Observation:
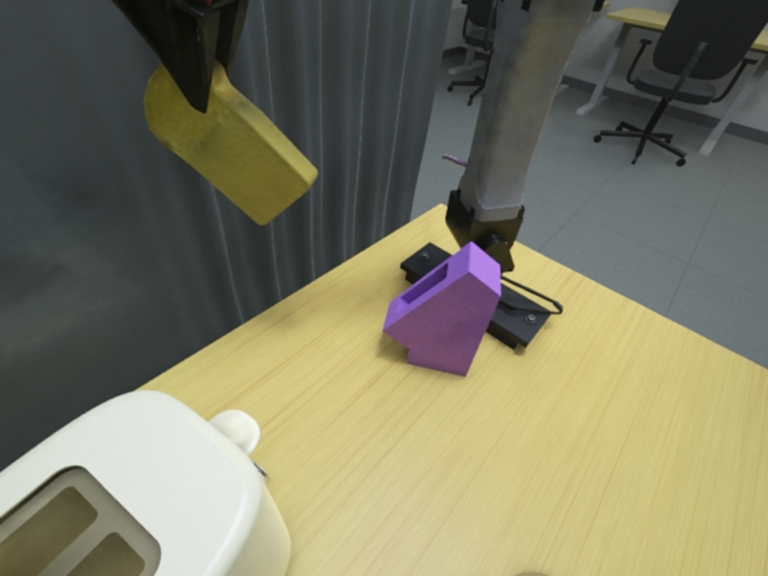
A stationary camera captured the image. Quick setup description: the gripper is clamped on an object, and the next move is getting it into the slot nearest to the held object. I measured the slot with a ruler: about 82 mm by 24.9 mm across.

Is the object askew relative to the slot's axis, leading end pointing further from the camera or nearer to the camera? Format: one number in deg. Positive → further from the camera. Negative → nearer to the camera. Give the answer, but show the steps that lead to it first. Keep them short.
If it were straight, the object would be seen about 90° from end-on
It's seen about 82° from end-on
Its rear end leans 90 - 82 = 8° nearer to the camera, so its leading end points further from the camera
Answer: 8
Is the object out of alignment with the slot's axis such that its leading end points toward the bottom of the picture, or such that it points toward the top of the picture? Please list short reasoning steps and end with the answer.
Leading end at (290, 202)
50 mm back along its center line: (247, 161)
If it were straight, that would be at (243, 168)
The difference has a component of 8.0 px toward the top of the picture
At about 1.11 px/mm, that's 8.0 / 1.11 = 7.2 mm
Its rear end leans asin(7.2 / 50) = 8° that way, so its leading end points toward the bottom of the picture
Answer: Down
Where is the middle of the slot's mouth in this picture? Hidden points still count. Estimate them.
(421, 288)
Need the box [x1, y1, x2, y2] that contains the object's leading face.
[263, 175, 319, 227]
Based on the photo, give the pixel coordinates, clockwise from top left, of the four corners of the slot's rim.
(399, 297), (448, 261), (446, 277), (395, 313)
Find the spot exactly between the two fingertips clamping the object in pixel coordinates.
(197, 100)
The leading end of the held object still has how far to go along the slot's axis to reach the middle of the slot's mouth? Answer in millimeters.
161.9 mm
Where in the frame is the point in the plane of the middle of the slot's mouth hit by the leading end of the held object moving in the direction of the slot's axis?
(417, 293)
